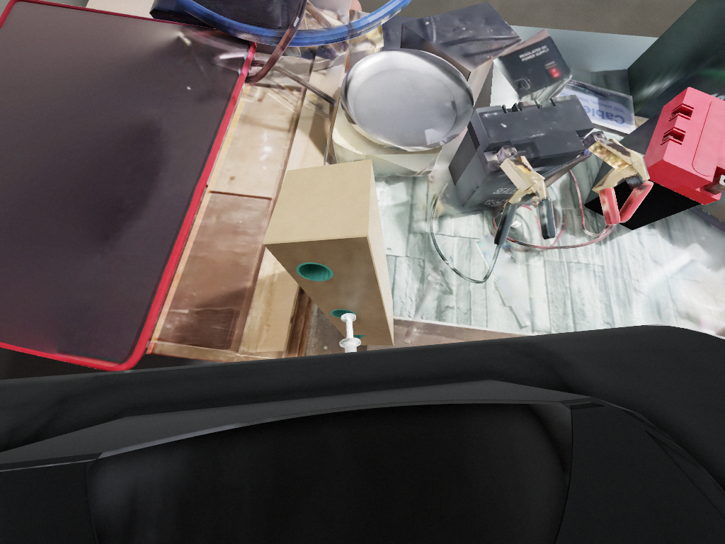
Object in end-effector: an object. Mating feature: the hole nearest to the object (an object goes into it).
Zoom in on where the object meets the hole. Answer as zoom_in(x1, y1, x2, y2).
zoom_in(290, 270, 390, 370)
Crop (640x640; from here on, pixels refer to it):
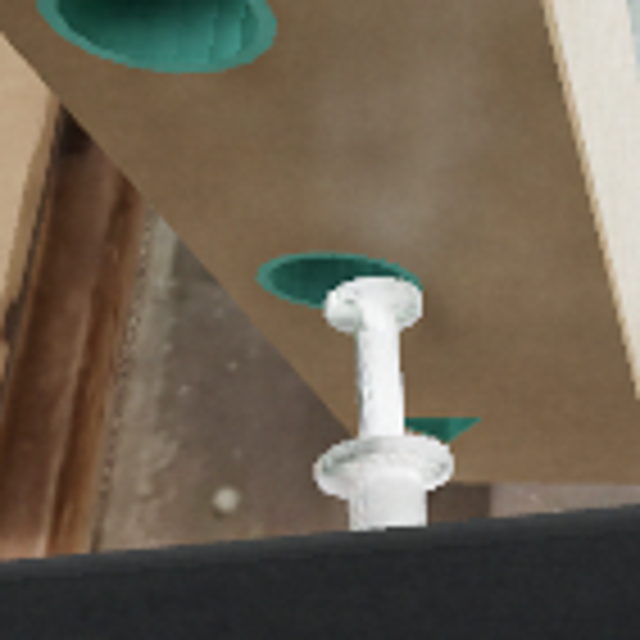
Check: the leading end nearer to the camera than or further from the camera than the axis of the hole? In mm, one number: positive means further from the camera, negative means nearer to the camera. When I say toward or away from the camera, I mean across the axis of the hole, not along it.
-1
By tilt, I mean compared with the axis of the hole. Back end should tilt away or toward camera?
away
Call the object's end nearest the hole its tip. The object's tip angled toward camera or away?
away
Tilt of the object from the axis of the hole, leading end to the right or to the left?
Left
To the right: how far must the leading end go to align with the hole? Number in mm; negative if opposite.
-4
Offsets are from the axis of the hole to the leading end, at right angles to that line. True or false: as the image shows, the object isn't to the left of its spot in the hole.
True
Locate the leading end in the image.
(373, 300)
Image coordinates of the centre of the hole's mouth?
(339, 283)
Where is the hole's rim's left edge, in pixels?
(268, 277)
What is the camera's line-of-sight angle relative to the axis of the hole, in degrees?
70
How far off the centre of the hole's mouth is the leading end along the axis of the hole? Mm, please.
2 mm
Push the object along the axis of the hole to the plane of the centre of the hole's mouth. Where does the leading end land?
(375, 283)
